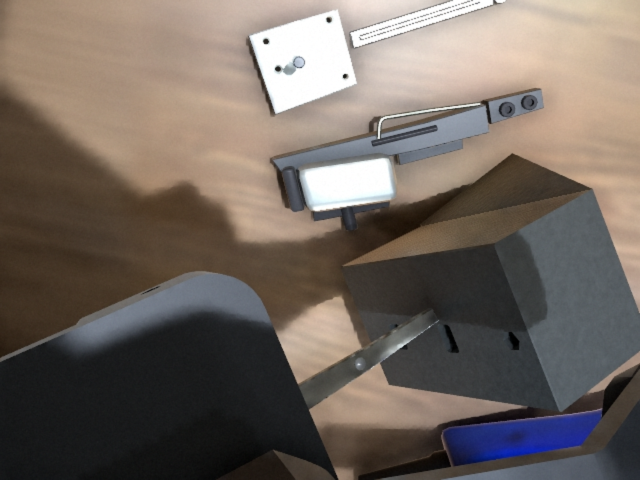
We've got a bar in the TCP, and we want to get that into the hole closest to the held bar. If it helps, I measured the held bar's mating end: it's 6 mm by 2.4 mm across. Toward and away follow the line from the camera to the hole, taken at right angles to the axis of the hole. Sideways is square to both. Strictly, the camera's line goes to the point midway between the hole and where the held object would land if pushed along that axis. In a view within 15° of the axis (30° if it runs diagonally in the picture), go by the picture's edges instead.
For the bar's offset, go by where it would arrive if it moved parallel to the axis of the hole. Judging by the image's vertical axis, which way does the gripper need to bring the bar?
Down
